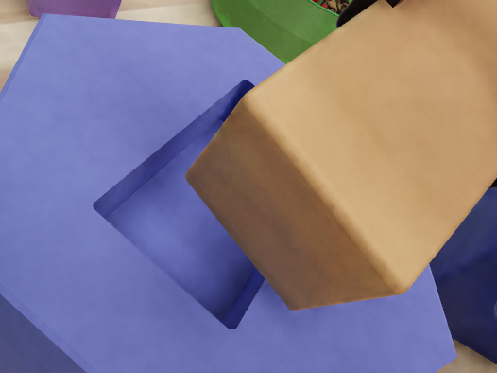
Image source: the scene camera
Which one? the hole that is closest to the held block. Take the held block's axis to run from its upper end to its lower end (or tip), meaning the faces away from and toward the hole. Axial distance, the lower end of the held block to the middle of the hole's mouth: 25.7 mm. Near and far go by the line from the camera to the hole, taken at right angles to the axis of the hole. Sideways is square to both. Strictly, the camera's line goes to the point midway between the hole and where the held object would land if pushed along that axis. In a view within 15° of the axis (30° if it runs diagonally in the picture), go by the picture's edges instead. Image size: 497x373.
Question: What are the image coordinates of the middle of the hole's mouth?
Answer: [240, 175]
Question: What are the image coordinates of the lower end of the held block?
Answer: [337, 150]
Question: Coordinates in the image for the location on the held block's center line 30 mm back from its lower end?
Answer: [413, 96]
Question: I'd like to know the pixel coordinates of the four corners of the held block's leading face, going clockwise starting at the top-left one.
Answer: [179, 178], [372, 32], [460, 128], [290, 313]
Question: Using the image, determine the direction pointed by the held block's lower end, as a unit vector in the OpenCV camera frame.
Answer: [-0.29, 0.37, 0.88]
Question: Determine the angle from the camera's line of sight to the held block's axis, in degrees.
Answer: 38°
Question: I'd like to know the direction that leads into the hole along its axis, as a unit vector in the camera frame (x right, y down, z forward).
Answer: [-0.43, 0.62, 0.66]
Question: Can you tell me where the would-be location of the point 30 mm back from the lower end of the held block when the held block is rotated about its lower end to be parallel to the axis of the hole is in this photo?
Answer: [420, 65]
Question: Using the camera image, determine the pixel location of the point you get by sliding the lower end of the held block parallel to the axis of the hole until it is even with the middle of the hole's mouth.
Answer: [286, 204]
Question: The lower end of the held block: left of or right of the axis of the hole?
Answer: Right
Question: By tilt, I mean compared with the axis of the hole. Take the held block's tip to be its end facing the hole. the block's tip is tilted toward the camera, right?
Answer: no
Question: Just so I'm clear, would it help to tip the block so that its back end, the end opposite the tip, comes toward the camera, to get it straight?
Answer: No
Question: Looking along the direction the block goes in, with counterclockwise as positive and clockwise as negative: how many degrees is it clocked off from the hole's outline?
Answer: -9°
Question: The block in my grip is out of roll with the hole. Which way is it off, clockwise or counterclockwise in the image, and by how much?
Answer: Clockwise, by 9°.
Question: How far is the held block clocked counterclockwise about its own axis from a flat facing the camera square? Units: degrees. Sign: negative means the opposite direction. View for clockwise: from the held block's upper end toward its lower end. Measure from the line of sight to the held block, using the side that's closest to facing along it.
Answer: 5
